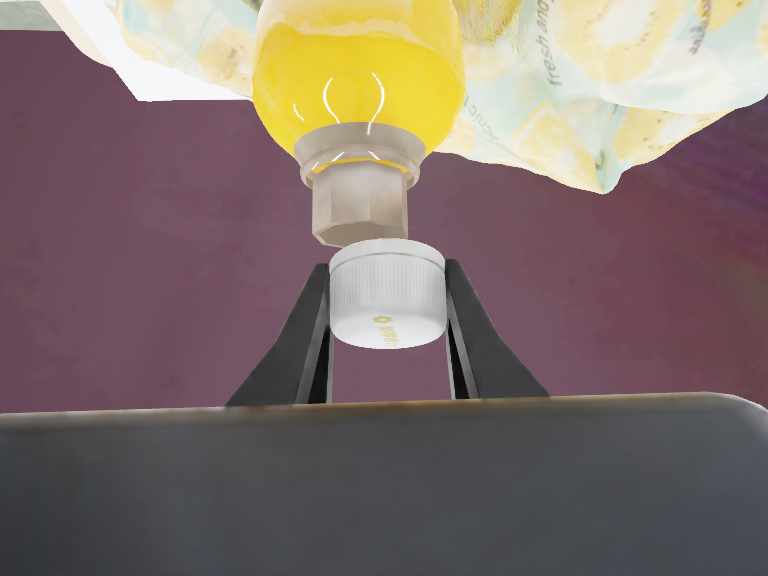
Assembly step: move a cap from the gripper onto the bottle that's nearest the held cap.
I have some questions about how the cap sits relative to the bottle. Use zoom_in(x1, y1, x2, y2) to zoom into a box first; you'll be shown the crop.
zoom_in(230, 180, 510, 460)
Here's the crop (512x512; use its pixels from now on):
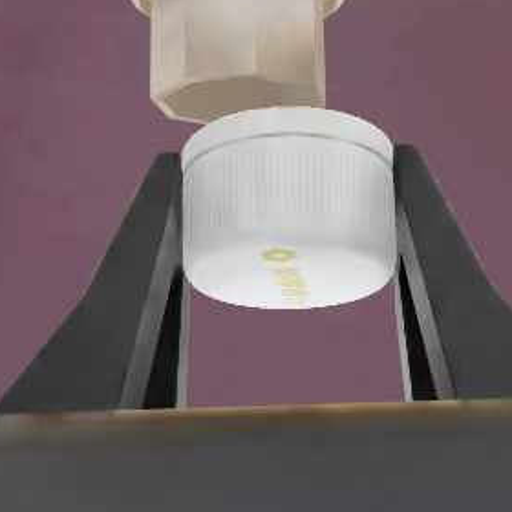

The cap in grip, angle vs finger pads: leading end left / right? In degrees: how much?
1 degree right

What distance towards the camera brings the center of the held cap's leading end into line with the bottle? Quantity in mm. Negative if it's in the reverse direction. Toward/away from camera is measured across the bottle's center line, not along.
+3.3

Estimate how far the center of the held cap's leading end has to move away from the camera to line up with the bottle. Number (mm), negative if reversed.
-3.3

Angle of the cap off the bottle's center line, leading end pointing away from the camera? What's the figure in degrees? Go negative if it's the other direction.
+11
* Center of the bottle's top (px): (239, 102)
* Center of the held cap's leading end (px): (288, 156)
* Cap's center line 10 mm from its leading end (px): (288, 218)
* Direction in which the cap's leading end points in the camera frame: [-0.01, -0.92, 0.40]
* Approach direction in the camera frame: [-0.02, -0.98, 0.22]

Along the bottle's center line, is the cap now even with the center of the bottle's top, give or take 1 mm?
No
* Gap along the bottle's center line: 7.3 mm
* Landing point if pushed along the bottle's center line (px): (287, 108)
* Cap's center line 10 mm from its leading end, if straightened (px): (289, 222)
